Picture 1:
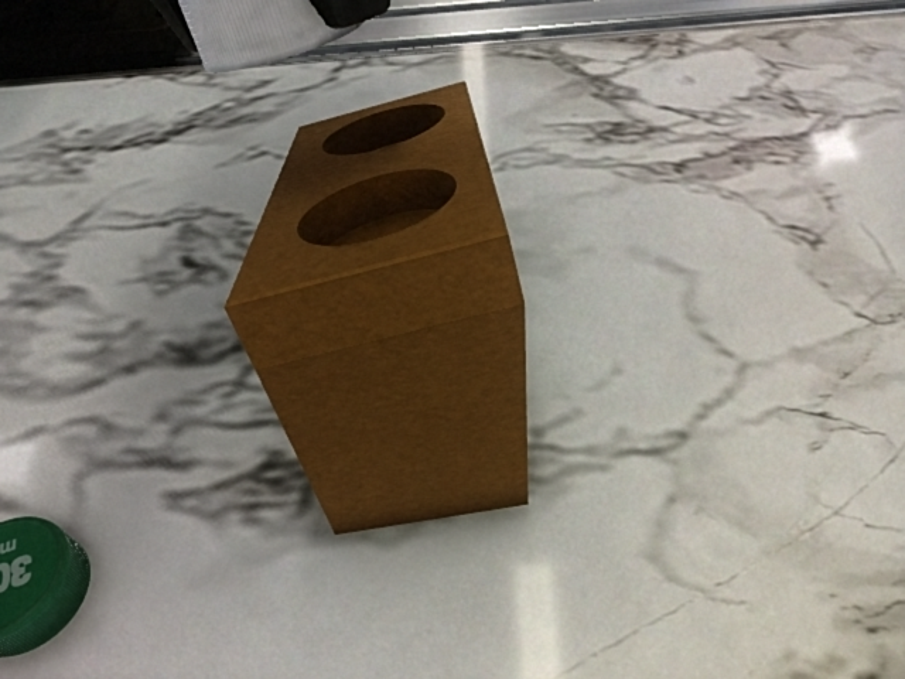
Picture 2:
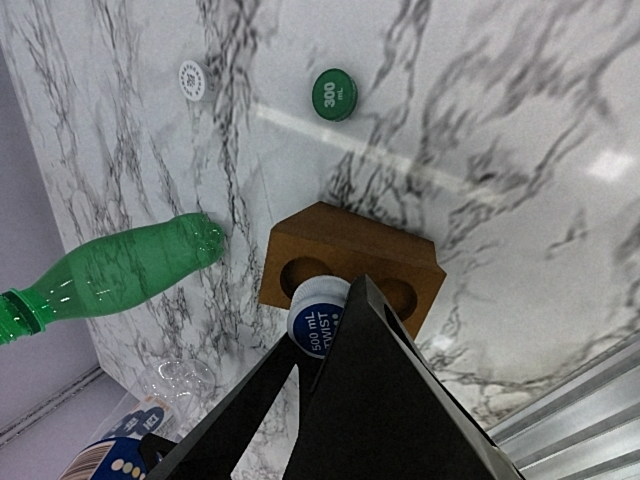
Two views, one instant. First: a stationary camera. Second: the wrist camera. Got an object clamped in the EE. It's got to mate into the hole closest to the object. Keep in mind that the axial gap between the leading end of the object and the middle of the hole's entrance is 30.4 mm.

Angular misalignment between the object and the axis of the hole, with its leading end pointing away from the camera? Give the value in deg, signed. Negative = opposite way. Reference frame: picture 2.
-0.4
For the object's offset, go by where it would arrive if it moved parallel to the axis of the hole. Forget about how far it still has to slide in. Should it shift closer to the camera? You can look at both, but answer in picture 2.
No
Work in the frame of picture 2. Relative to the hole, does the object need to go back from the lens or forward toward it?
Back from the lens, 7.2 mm.
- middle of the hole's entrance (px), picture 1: [376, 204]
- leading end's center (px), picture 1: [285, 44]
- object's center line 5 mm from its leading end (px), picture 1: [275, 16]
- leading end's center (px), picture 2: [326, 305]
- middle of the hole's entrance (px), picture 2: [306, 281]
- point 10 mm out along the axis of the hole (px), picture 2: [304, 291]
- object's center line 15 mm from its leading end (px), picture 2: [324, 330]
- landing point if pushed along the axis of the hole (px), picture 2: [328, 274]
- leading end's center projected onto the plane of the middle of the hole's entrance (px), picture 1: [339, 194]
